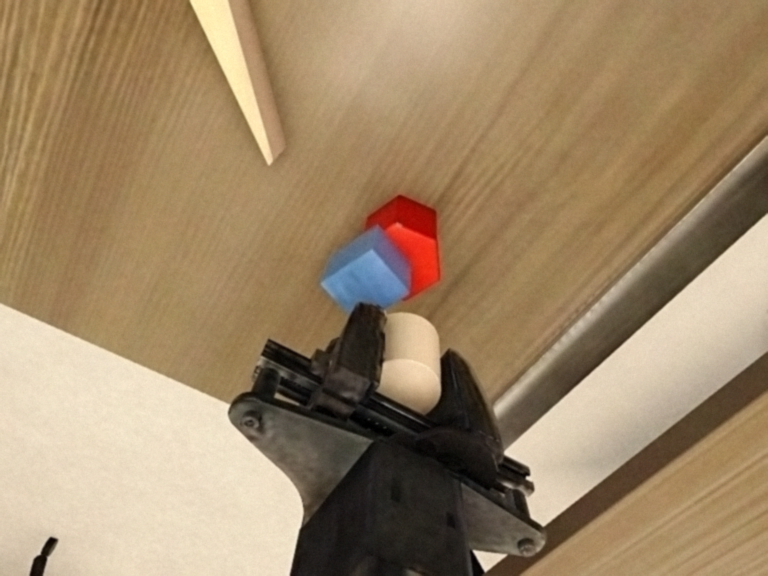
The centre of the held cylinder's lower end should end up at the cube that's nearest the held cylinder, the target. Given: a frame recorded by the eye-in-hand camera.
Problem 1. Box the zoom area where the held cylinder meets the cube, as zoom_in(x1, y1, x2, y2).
zoom_in(270, 200, 540, 470)
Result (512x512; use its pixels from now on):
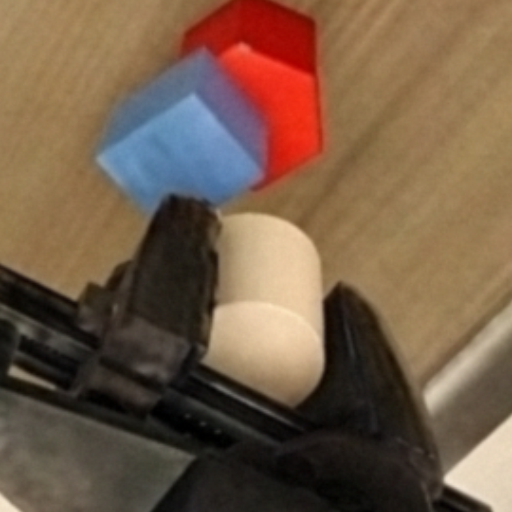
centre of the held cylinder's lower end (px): (250, 269)
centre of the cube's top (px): (179, 168)
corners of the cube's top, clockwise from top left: (91, 159), (194, 90), (267, 178), (166, 240)
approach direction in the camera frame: [0.07, -0.49, 0.87]
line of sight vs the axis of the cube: 30.4°
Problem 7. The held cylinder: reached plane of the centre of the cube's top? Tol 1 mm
no
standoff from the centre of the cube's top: 28.5 mm
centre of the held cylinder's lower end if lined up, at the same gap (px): (165, 236)
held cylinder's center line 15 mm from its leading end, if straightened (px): (247, 314)
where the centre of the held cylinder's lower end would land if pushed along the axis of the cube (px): (255, 199)
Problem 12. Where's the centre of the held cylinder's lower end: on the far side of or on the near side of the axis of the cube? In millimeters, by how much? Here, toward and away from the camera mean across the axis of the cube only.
5.6 mm to the far side
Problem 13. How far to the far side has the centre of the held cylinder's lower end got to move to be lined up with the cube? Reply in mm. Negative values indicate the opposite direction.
-5.6
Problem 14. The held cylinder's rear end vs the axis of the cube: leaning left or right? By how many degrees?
0.1° left
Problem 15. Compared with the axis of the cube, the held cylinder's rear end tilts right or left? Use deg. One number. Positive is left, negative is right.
0.1
